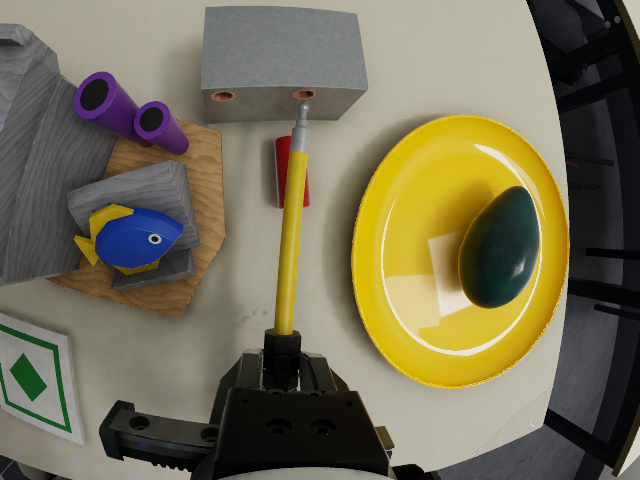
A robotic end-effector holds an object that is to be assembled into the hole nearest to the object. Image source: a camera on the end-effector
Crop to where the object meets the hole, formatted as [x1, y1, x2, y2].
[270, 40, 370, 140]
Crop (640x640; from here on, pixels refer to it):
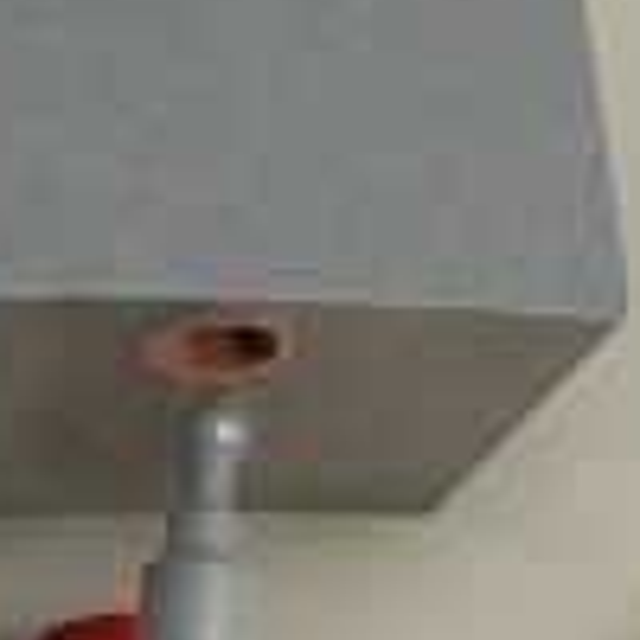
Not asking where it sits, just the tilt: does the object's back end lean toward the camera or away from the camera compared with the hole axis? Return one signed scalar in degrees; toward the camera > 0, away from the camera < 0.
+4
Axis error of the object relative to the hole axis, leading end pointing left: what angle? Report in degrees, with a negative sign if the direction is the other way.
-10
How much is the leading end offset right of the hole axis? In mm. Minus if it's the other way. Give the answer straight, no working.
-0.1
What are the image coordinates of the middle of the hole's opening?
(218, 349)
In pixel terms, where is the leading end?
(219, 385)
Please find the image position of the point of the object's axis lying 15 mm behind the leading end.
(201, 550)
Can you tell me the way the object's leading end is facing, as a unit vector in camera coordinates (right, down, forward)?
[0.09, -1.00, 0.03]
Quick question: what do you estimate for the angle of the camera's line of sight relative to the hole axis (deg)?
66°
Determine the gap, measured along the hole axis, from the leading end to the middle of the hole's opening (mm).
3.5 mm
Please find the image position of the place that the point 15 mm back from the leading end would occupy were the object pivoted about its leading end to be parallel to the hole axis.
(233, 554)
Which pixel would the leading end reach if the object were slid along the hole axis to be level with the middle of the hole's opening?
(217, 348)
